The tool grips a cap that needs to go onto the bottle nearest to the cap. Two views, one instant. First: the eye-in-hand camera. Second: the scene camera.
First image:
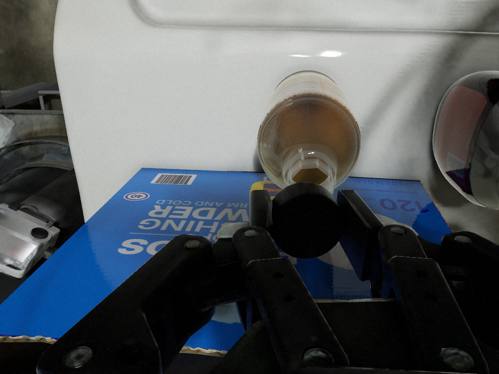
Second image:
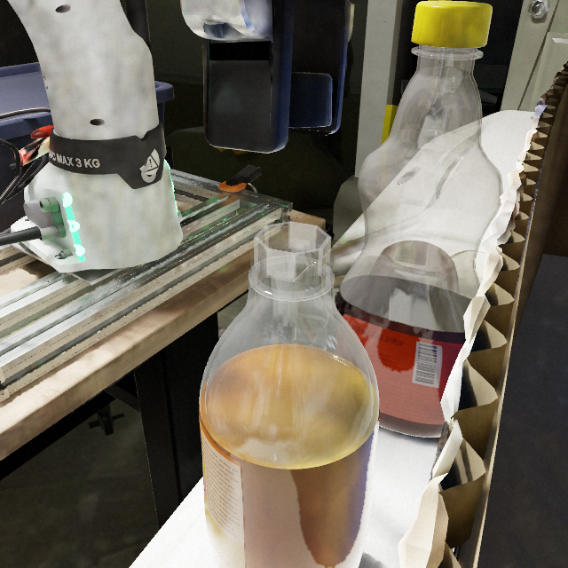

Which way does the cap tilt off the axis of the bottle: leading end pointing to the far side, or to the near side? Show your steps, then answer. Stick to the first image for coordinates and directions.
Leading end at (302, 214)
10 mm back along its center line: (307, 224)
If it were straight, that would be at (302, 226)
The difference has a component of 1.0 px to the near side
At about 2.17 px/mm, that's 1.0 / 2.17 = 0.5 mm
Its tail end leans asin(0.5 / 10) = 3° that way, so its leading end points to the far side
Final answer: Far side

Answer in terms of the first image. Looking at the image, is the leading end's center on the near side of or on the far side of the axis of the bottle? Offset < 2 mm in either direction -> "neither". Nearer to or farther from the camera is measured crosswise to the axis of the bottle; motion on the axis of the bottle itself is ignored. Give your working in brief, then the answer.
The first image: leading end at (302, 214), bottle at (310, 186)
The second image: leading end at (277, 122), bottle at (293, 236)
Let g be the gap along the axis, d the offset away from the first image's camera, and s the offset to the right in the first image
s ≈ -3.9 mm
In the first image it looks 11.6 mm out along the axis: 0.41 g + 0.91 d + 0.02 s = 11.6
In the second image it looks 31.9 mm out along the axis: 0.9 g - 0.16 d + 0.41 s = 31.9
Solving: g = 36.6 mm, d = -3.6 mm
Final answer: Near side

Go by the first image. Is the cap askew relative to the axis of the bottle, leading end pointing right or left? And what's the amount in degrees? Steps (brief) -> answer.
Leading end at (302, 214)
10 mm back along its center line: (307, 224)
If it were straight, that would be at (302, 226)
The difference has a component of 4.4 px right
At about 2.51 px/mm, that's 4.4 / 2.51 = 1.8 mm
Its tail end leans asin(1.8 / 10) = 10° that way, so its leading end points left
Final answer: 10° left

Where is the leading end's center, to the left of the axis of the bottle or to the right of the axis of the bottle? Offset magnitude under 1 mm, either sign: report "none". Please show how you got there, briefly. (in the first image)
Leading end at (302, 214), bottle at (310, 186)
Gap along the axis ≈ 36.7 mm
Pushed straight on, it lands at (302, 180)
Its miss has a component of 7.8 px left
Scale that way ≈ 1.97 px/mm
Offset = 7.8 / 1.97 = 4.0 mm
Final answer: Left
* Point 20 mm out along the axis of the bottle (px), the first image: (311, 204)
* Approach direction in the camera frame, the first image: [0.12, -0.41, 0.90]
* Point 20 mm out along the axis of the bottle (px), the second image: (294, 176)
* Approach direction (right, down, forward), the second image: [-0.01, 0.86, 0.51]
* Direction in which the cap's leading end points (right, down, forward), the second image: [-0.03, 0.94, 0.35]
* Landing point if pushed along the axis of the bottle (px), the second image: (277, 239)

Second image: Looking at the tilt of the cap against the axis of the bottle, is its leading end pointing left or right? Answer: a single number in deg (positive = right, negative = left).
-1

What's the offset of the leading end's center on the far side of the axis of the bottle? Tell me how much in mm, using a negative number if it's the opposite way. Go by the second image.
-2.3

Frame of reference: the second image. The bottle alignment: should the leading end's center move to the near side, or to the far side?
Far side
